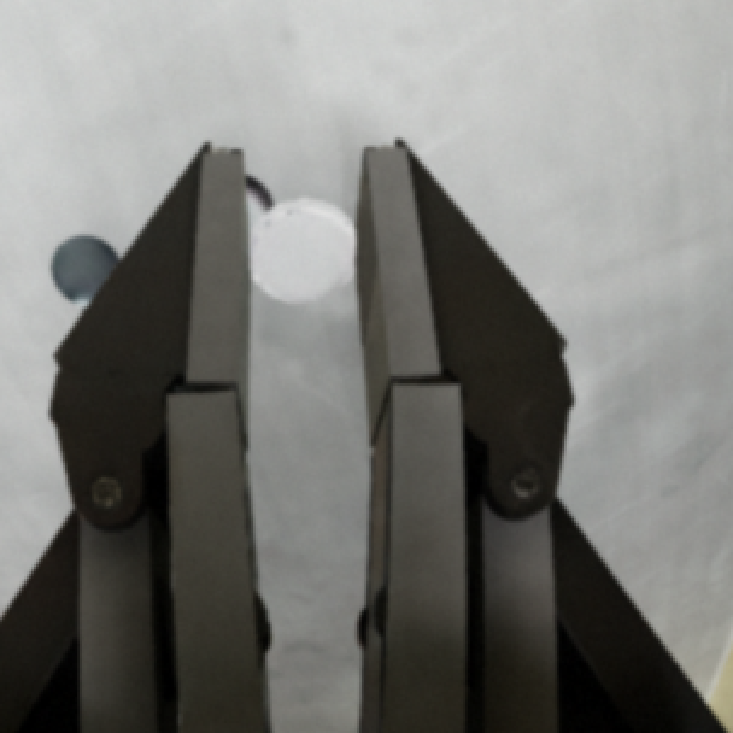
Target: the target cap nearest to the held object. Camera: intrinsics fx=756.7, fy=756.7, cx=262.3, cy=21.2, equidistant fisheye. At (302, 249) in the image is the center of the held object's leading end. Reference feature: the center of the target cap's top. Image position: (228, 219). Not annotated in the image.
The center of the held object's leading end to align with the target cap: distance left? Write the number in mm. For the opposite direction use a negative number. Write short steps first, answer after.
Leading end at (302, 249), target cap at (228, 219)
Gap along the axis ≈ 24.3 mm
Pushed straight on, it lands at (294, 192)
Its miss has a component of 67.3 px right
Scale that way ≈ 5.0 px/mm
Offset = 67.3 / 5.0 = 13.5 mm
Final answer: +13.5

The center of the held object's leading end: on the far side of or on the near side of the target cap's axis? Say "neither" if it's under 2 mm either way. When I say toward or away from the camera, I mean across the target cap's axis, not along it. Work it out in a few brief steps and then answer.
Leading end at (302, 249), target cap at (228, 219)
Gap along the axis ≈ 24.3 mm
Pushed straight on, it lands at (294, 192)
Its miss has a component of 24.8 px to the near side
Scale that way ≈ 4.49 px/mm
Offset = 24.8 / 4.49 = 5.5 mm
Final answer: Near side
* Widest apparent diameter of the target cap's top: 96 px
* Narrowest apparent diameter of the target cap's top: 85 px
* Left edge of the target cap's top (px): (180, 220)
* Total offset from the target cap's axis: 14.5 mm
